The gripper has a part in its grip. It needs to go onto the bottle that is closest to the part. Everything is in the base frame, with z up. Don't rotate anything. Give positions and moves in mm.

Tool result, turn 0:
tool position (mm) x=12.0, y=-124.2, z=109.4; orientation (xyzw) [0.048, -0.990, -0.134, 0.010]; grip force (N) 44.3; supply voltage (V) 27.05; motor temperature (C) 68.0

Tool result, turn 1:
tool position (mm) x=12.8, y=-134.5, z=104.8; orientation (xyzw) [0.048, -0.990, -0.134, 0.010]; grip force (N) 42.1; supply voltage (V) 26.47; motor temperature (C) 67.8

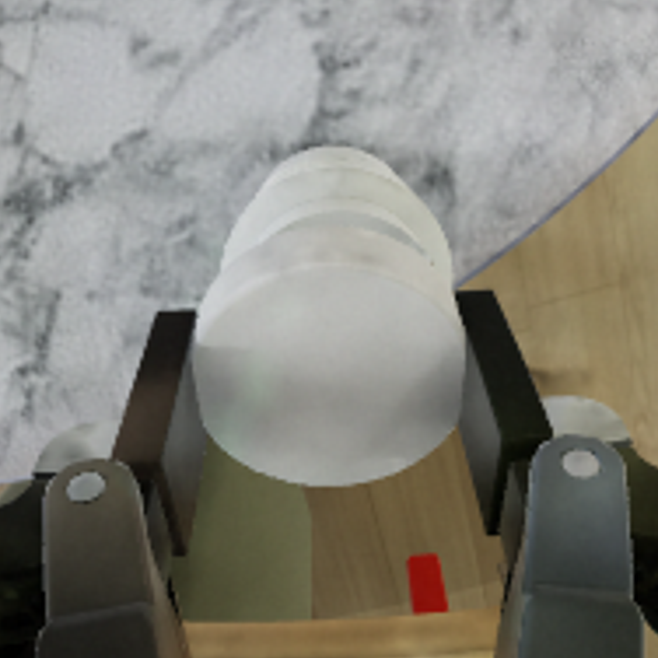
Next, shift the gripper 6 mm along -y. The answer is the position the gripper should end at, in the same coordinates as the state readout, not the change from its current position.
x=12.8, y=-140.5, z=104.8
